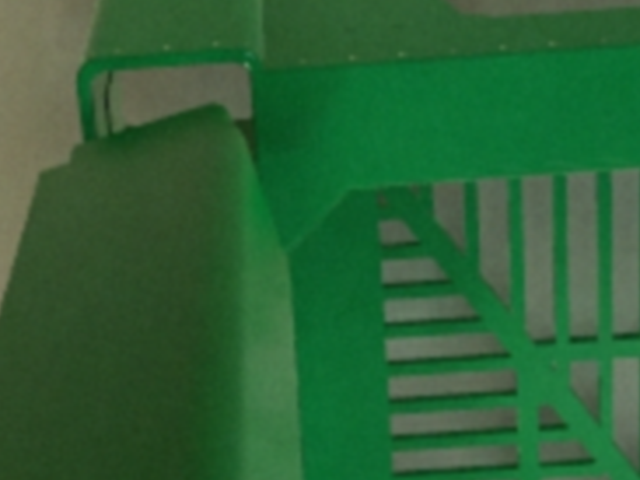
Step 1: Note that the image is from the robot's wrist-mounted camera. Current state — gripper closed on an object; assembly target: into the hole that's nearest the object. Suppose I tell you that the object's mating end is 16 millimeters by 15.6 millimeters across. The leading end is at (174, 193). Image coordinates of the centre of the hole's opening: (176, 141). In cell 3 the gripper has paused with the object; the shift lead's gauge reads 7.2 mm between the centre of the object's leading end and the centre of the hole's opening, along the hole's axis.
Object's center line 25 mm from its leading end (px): (164, 288)
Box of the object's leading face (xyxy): [73, 97, 273, 285]
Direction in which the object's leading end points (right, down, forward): [-0.01, -0.33, 0.95]
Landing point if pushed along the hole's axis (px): (176, 165)
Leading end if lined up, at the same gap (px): (173, 168)
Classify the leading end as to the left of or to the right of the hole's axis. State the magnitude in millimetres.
0 mm
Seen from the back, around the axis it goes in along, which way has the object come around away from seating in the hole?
Counterclockwise
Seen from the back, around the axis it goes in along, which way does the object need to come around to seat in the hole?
Clockwise
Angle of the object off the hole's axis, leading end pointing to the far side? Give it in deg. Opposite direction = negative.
4
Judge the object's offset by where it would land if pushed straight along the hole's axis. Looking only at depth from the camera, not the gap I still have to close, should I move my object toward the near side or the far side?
Toward the near side.
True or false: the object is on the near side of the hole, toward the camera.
False
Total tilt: 4°
